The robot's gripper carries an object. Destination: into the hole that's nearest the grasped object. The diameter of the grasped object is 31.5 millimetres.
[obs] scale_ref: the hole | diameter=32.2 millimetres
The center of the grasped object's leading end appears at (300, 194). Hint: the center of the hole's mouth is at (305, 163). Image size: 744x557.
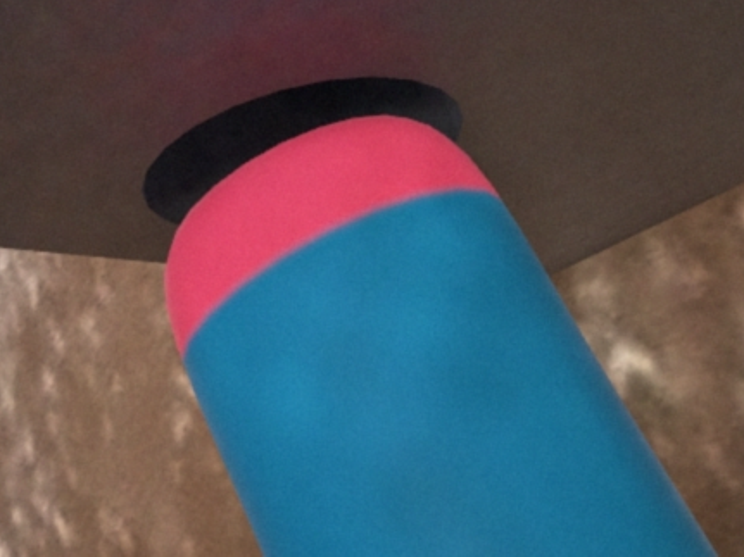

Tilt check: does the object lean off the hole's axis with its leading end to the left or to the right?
Left

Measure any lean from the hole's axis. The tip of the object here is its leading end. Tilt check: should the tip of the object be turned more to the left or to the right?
right

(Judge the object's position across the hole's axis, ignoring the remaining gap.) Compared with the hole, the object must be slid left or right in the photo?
Right

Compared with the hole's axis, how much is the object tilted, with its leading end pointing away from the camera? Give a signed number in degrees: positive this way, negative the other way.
1.7

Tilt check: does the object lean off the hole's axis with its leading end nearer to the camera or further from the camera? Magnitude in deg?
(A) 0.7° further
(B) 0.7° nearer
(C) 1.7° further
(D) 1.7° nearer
C

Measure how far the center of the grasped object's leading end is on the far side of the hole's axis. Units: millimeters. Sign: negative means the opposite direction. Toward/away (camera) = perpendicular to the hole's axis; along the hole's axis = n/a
-3.4
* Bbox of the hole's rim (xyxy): [141, 76, 463, 231]
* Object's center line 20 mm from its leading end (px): (398, 388)
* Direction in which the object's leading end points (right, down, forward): [-0.42, -0.76, 0.49]
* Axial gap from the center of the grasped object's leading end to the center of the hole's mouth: 4.5 mm
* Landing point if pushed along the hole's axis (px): (289, 152)
